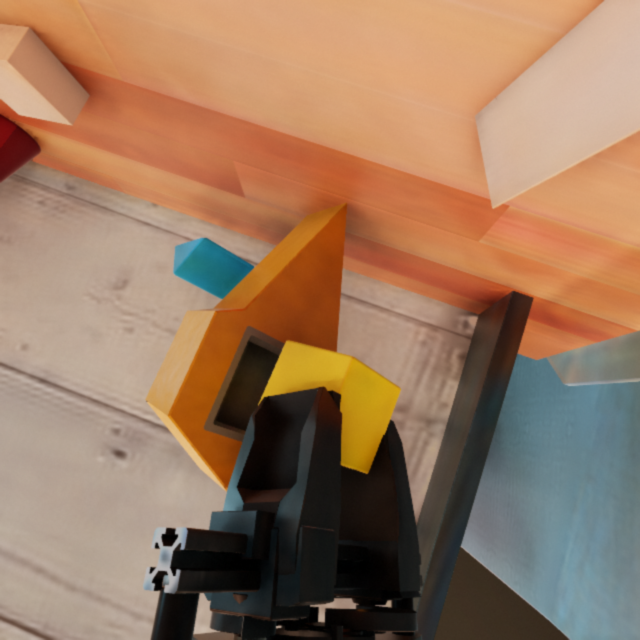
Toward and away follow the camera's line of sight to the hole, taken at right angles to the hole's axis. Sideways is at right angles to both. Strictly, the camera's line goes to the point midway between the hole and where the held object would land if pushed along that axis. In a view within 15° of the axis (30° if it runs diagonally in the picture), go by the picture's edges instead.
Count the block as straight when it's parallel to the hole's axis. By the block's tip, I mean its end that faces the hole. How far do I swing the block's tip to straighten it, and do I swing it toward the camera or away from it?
12°, away from the camera

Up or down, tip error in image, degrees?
Up 2°

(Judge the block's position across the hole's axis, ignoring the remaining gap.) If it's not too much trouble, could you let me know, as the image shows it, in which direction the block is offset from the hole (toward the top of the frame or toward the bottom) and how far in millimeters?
Toward the top of the frame, 3 mm

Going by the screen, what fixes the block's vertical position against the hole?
Bring it lower
